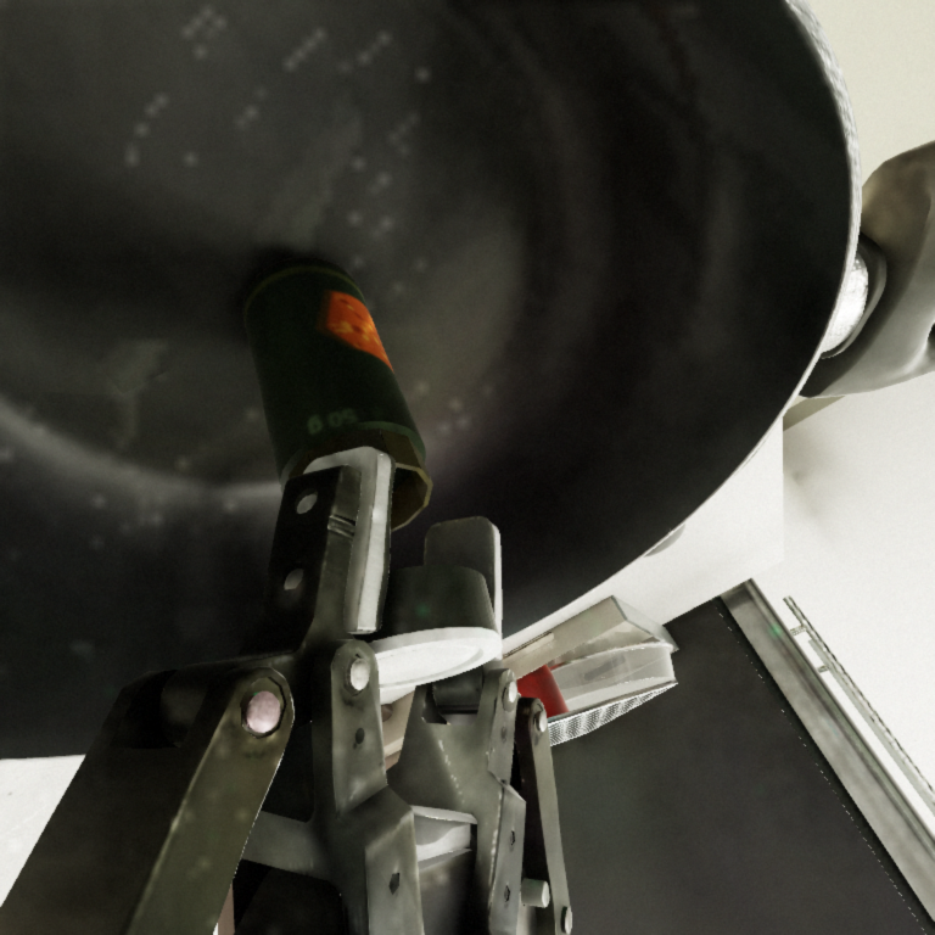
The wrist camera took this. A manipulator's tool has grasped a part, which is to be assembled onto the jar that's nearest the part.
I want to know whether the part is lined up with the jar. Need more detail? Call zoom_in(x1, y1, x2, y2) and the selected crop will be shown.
zoom_in(180, 360, 550, 730)
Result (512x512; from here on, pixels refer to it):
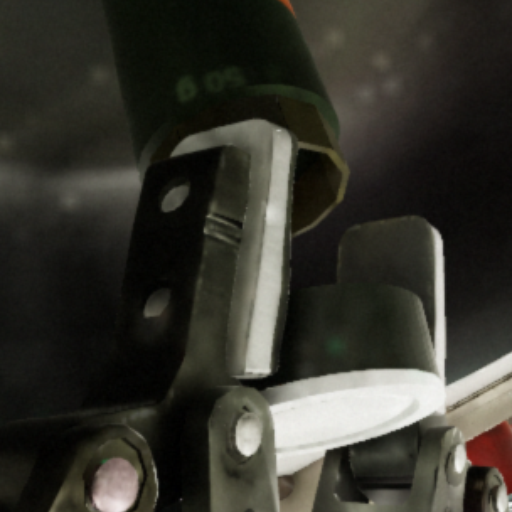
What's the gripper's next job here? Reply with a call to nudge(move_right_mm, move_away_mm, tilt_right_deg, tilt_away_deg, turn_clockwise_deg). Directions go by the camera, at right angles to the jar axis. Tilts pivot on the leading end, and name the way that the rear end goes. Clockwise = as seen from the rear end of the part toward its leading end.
nudge(-0.7, 2.4, 7, -3, 0)
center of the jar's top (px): (259, 203)
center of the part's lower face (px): (305, 335)
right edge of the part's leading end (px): (422, 308)
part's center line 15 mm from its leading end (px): (321, 428)
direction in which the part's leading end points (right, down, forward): [-0.23, -0.82, 0.52]
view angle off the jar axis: 58°
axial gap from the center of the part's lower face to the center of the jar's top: 28.8 mm
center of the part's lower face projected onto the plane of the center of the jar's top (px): (260, 195)
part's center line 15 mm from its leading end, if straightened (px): (333, 423)
